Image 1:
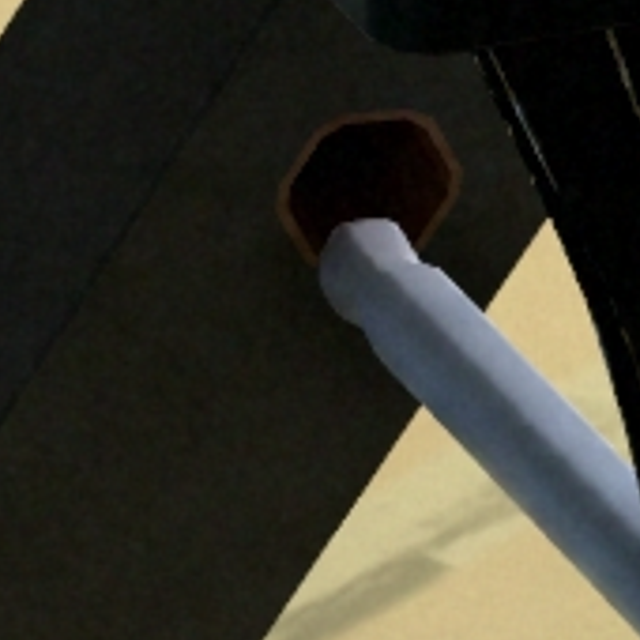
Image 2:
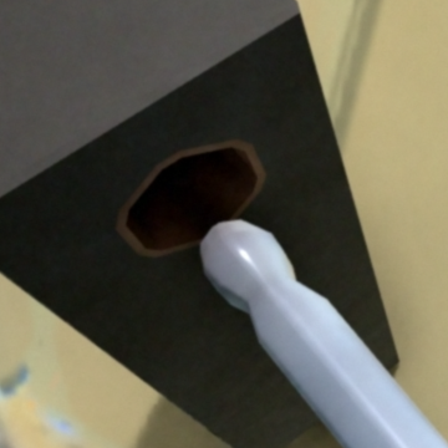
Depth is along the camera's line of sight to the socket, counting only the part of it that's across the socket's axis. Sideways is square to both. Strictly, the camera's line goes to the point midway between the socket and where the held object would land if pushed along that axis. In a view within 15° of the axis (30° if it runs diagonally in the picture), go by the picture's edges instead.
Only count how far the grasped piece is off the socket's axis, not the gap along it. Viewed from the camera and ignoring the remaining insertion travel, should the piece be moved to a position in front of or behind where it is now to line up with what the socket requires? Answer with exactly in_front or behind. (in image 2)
in_front
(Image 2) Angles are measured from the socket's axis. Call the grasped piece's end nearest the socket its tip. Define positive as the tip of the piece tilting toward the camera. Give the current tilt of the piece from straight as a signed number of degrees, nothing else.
-11
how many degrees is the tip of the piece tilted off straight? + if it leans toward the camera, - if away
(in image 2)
-11°
